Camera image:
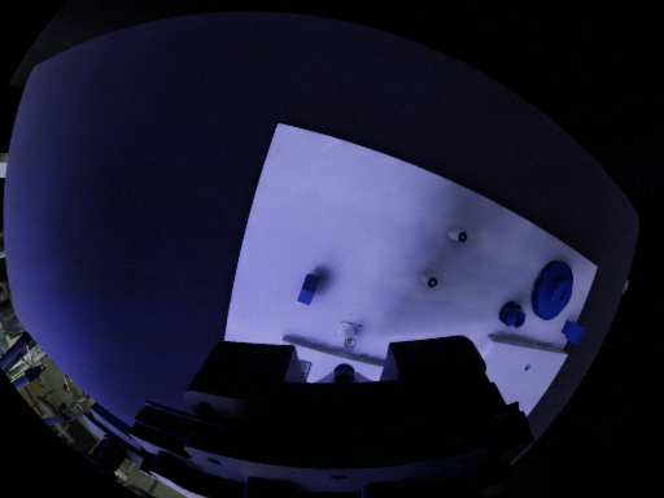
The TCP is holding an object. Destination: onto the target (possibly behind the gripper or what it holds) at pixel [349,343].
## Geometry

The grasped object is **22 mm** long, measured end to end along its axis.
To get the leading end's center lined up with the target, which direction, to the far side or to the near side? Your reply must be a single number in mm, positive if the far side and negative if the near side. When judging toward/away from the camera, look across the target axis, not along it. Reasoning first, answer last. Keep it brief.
Leading end at [344, 372], target at [349, 343]
Gap along the axis ≈ 26.2 mm
Pushed straight on, it lands at [343, 351]
Its miss has a component of 8.0 px to the far side
Scale that way ≈ 1.07 px/mm
Offset = 8.0 / 1.07 = 7.5 mm
Answer: -7.5
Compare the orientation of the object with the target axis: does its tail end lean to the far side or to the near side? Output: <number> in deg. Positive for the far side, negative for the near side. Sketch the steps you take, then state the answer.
If it were straight, the object would be seen about 39° from end-on
It's seen about 30° from end-on
Its tail end leans 39 - 30 = 9° to the near side, so its leading end points to the far side
Answer: -9
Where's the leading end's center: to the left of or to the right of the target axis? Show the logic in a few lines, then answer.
Leading end at [344, 372], target at [349, 343]
Gap along the axis ≈ 26.2 mm
Pushed straight on, it lands at [343, 351]
Its miss has a component of 6.8 px left
Scale that way ≈ 1.31 px/mm
Offset = 6.8 / 1.31 = 5.2 mm
Answer: left
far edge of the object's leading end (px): [344, 381]
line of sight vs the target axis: 32°
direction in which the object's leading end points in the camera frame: [0.03, -0.02, 1.00]
